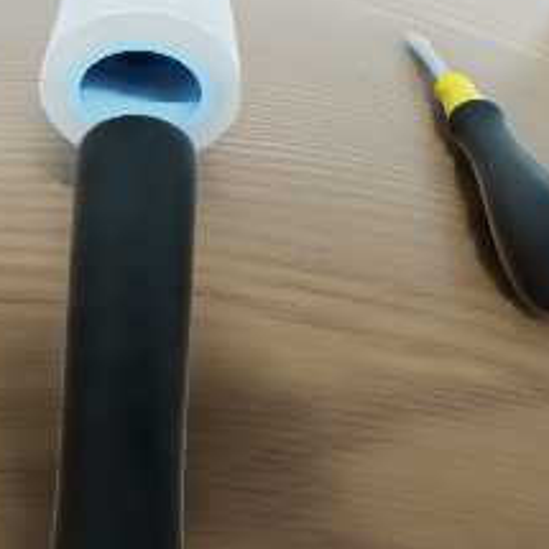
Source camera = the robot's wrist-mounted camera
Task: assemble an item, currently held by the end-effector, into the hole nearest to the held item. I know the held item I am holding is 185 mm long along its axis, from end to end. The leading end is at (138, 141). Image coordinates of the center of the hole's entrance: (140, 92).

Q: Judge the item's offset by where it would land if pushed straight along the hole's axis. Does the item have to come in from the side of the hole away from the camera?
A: Yes
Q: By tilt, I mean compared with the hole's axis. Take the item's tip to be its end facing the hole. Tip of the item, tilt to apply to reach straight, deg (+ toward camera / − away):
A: -5°
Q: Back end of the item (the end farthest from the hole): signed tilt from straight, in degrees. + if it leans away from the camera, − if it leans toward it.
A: 5°
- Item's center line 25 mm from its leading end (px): (131, 242)
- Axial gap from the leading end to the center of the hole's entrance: 16 mm
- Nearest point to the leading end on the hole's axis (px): (137, 136)
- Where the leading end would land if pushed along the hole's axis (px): (141, 96)
